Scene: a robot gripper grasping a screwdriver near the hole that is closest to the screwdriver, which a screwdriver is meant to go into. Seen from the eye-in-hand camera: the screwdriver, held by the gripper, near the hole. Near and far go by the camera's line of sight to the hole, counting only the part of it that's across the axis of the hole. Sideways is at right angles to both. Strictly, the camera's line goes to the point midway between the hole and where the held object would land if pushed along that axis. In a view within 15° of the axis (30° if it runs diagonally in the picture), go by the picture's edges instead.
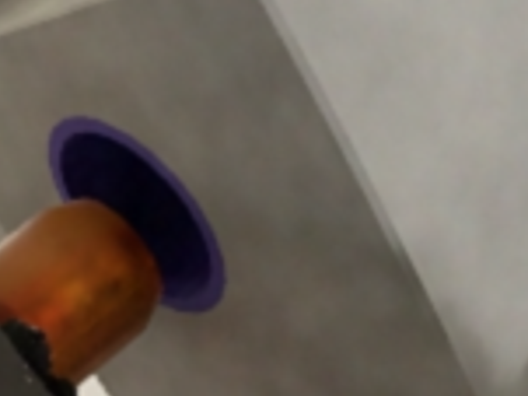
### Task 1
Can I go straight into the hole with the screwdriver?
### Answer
Yes. It's lined up and straight, so guide it straight in.
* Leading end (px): [116, 250]
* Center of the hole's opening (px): [132, 218]
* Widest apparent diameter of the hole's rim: 206 px
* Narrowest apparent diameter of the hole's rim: 94 px
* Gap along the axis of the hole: 3.1 mm
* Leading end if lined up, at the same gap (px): [112, 235]
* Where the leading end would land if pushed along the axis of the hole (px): [136, 234]
